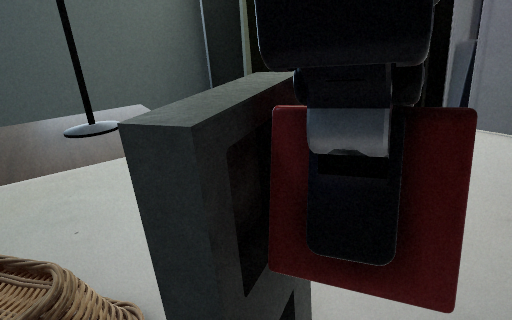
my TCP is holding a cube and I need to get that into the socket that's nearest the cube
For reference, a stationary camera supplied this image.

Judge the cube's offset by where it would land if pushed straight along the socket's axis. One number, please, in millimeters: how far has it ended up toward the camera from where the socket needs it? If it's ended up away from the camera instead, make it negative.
-5.7 mm
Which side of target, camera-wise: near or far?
Far.
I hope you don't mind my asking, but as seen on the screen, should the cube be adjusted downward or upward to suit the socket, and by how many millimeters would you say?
Downward, 6.5 mm
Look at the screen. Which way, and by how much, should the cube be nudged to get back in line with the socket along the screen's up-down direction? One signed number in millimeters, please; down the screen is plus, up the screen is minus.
+6.5 mm
